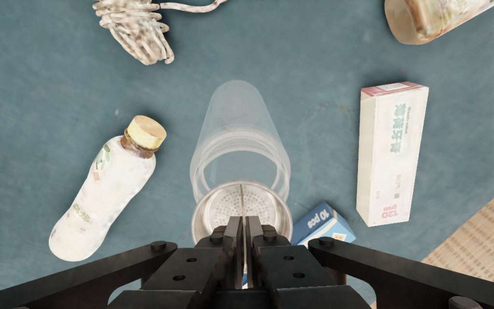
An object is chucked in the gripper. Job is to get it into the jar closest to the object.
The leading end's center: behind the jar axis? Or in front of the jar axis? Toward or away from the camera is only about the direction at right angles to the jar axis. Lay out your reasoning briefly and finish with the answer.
Leading end at [242, 216], jar at [241, 191]
Gap along the axis ≈ 15.3 mm
Pushed straight in, it lands at [241, 200]
Its miss has a component of 8.8 px away from the viewer
Scale that way ≈ 1.38 px/mm
Offset = 8.8 / 1.38 = 6.4 mm
Final answer: Behind
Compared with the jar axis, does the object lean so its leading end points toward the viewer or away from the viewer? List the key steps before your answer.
If it were straight, the object would be seen about 38° from end-on
It's seen about 26° from end-on
Its back end leans 38 - 26 = 12° toward the viewer, so its leading end points away from the viewer
Final answer: Away
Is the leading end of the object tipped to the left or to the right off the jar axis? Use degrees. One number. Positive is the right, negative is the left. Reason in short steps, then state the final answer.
Leading end at [242, 216]
10 mm back along its center line: [241, 224]
If it were straight, that would be at [242, 228]
The difference has a component of 0.8 px to the left
At about 1.91 px/mm, that's 0.8 / 1.91 = 0.4 mm
Its back end leans asin(0.4 / 10) = 2° that way, so its leading end points to the right
Final answer: 2
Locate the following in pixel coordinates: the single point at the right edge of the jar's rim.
[285, 188]
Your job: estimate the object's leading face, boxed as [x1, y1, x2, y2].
[204, 179, 280, 250]
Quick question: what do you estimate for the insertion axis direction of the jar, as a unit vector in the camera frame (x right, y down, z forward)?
[-0.05, -0.43, 0.90]
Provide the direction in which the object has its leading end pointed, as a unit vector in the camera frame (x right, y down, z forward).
[0.00, -0.22, 0.98]
